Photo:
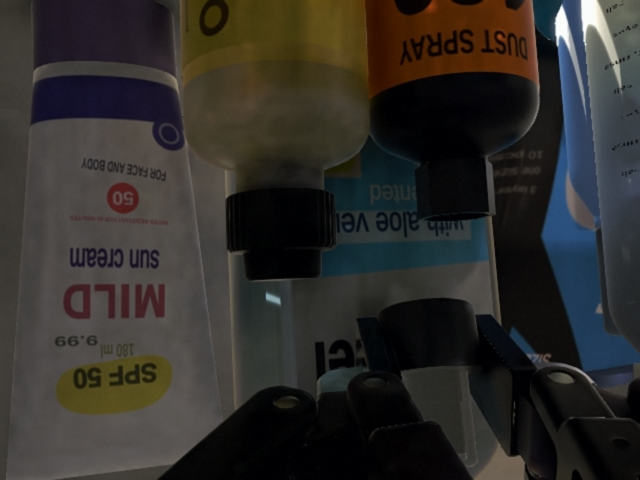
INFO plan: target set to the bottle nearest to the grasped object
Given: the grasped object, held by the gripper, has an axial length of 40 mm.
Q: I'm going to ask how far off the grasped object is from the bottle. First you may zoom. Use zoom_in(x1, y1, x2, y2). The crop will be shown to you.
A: zoom_in(230, 160, 550, 480)
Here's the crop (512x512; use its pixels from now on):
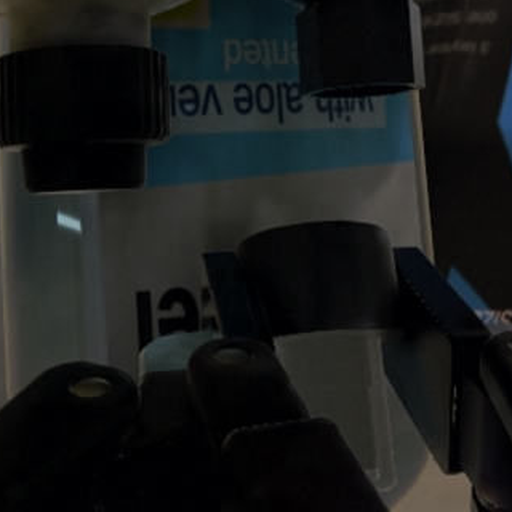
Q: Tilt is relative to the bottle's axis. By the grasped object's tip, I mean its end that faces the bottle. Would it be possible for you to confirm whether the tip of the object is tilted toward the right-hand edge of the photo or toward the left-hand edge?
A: It is tilted toward the left-hand edge.
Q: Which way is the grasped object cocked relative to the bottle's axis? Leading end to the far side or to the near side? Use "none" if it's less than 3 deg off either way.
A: Far side
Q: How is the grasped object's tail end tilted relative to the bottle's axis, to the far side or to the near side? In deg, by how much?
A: Near side, 16 deg
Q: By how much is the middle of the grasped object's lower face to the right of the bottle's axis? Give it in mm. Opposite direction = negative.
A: -10
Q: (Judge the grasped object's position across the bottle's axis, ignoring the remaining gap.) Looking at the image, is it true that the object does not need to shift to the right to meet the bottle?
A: No
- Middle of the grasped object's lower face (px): (311,240)
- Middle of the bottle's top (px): (362,91)
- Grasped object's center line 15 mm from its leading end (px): (322,328)
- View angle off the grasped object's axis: 76 deg
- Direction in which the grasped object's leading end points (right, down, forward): [-0.06, -0.93, 0.36]
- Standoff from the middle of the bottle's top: 25 mm
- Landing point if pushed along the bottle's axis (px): (302,95)
